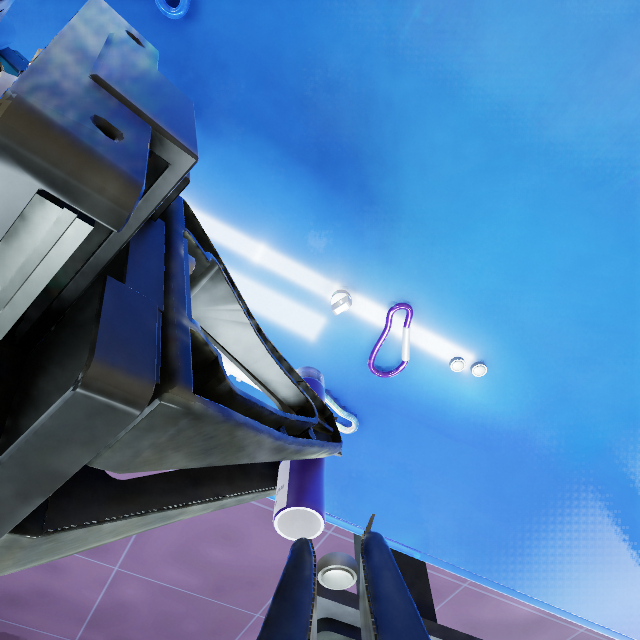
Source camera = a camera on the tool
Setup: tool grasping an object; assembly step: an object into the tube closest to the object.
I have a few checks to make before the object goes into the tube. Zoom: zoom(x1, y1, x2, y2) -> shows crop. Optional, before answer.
zoom(210, 430, 420, 640)
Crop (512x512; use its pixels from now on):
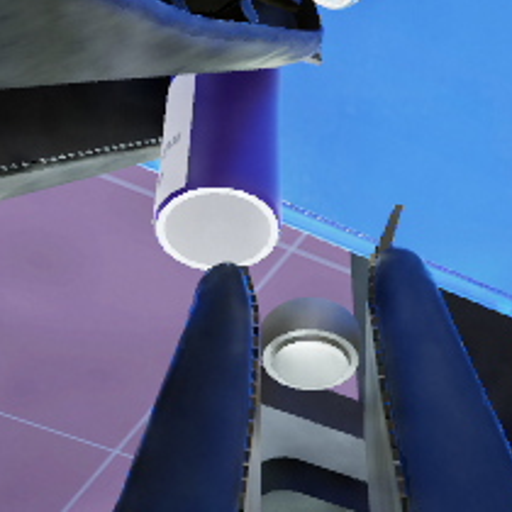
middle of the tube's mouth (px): (217, 229)
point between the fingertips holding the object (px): (312, 303)
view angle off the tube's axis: 52.3°
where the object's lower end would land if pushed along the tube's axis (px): (308, 207)

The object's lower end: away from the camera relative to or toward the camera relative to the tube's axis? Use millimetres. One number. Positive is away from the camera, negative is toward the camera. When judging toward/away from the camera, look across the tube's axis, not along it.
-3.7

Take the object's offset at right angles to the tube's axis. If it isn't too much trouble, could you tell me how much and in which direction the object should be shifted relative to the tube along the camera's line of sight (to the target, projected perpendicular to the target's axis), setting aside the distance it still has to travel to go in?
3.7 mm away from the camera
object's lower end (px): (310, 327)
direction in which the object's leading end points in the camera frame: [0.02, -0.46, 0.89]
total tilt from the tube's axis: 0.7°
